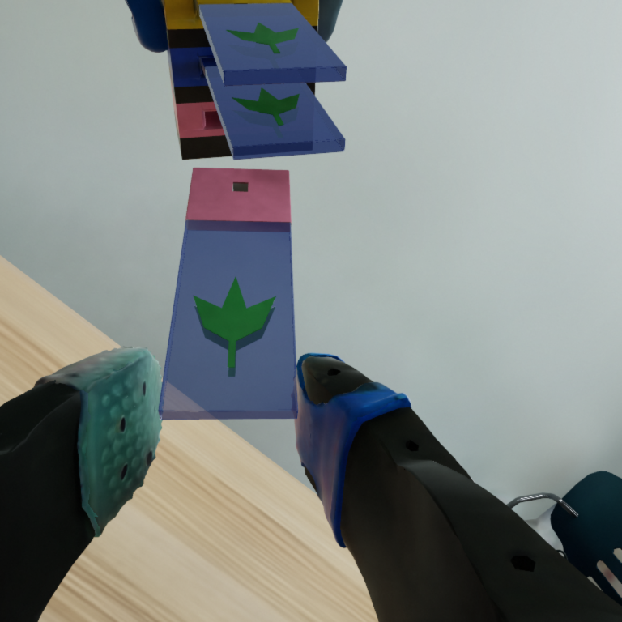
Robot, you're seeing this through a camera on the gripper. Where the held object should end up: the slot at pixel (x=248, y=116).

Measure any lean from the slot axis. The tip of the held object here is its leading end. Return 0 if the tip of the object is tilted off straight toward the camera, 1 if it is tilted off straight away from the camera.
0

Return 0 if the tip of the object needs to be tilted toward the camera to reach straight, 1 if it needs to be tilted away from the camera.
1

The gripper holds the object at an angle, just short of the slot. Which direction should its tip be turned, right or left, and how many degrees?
Left, 12.5 degrees

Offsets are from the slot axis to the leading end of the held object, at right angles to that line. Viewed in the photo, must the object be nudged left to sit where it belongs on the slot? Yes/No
No
